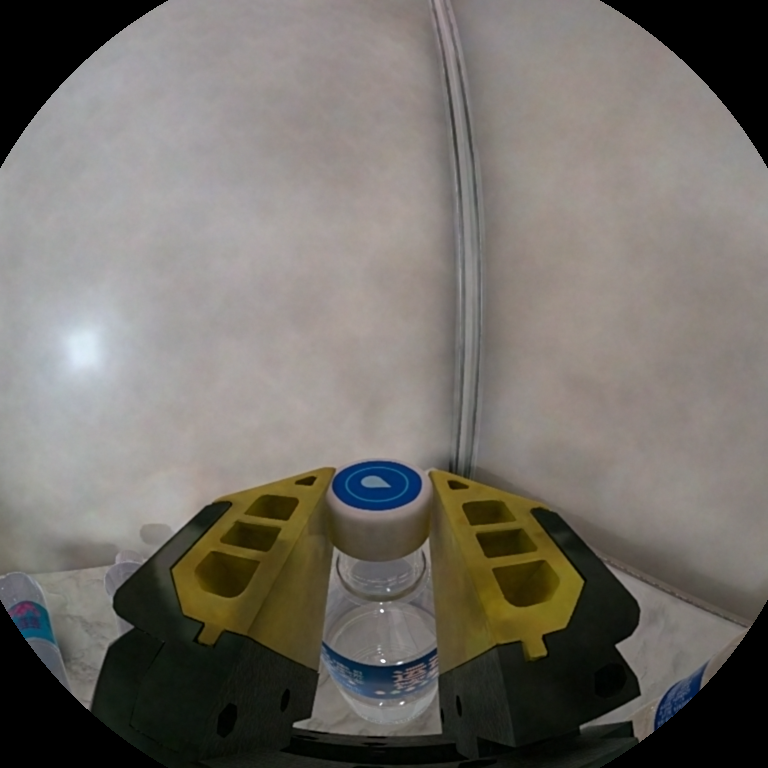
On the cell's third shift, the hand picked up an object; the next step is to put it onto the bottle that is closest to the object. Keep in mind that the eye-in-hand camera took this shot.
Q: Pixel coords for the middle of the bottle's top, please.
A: (379, 533)
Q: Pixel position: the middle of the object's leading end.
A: (378, 524)
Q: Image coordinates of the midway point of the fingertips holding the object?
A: (378, 483)
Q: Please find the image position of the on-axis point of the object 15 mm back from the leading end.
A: (377, 483)
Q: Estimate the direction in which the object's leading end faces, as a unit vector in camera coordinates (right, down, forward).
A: [0.02, 0.96, 0.27]
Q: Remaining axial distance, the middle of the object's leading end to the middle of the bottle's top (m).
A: 0.006 m
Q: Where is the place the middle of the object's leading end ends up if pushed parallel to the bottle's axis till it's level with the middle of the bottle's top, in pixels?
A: (379, 537)
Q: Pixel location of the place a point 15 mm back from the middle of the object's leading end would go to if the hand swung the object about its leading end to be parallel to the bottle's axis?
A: (376, 483)
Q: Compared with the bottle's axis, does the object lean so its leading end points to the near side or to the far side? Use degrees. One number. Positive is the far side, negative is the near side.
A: -1
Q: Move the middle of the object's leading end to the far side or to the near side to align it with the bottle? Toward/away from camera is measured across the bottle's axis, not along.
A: Far side
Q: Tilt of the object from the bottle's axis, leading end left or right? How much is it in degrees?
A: Left, 1°
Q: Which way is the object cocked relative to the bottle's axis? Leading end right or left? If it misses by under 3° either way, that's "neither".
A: neither
